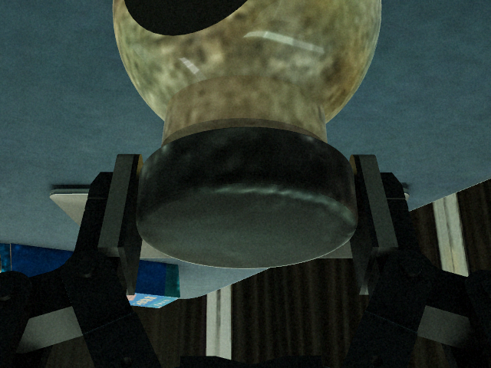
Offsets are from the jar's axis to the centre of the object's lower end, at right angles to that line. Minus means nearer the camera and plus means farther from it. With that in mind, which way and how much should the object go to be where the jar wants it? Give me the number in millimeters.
+7.1 mm
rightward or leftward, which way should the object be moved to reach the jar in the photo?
leftward
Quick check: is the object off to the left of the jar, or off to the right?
It's off to the right.
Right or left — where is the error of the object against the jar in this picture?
Right
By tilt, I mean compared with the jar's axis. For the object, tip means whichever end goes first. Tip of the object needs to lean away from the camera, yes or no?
No
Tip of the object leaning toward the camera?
No
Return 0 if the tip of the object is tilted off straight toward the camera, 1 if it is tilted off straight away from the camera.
1
